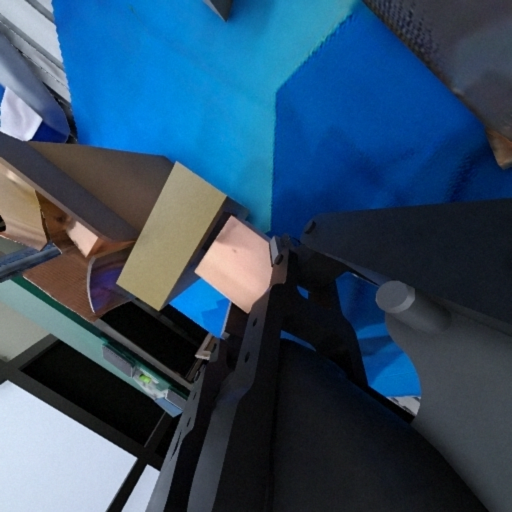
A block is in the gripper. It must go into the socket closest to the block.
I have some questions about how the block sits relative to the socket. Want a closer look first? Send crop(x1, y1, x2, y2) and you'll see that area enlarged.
crop(130, 160, 280, 310)
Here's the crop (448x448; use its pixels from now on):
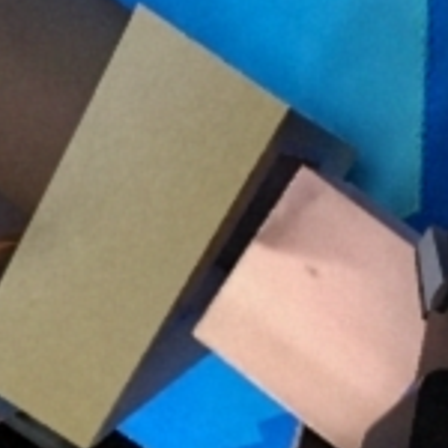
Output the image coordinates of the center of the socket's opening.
(259, 232)
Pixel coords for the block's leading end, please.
(281, 248)
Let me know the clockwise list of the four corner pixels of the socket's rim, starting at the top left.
(279, 152), (321, 163), (245, 284), (178, 322)
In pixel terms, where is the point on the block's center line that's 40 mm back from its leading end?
(396, 335)
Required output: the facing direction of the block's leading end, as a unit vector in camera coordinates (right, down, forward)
[-0.80, -0.60, 0.06]
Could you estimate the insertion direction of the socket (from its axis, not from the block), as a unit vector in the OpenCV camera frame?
[-0.83, -0.56, -0.04]
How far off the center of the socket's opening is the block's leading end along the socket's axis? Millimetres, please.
9.9 mm
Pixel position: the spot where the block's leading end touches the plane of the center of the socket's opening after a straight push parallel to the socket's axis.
(251, 227)
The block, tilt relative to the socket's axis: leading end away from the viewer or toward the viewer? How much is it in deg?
away, 5 degrees
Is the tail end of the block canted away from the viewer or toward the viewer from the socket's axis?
toward
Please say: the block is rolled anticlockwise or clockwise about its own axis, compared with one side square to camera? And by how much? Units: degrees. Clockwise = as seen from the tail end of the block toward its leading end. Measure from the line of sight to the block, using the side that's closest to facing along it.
anticlockwise, 14 degrees
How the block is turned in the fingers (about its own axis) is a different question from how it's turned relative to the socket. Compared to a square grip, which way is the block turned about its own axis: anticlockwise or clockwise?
clockwise
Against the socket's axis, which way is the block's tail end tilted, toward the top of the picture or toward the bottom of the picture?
down
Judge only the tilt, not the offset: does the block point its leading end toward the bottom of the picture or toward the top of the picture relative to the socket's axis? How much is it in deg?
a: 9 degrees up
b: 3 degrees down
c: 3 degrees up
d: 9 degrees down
c
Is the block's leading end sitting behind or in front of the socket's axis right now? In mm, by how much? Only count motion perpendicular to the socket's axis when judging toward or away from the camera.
Can't tell exactly from this view: probably between 18.0 mm in front and 0.0 mm. I'd look again from closer, or from another side.
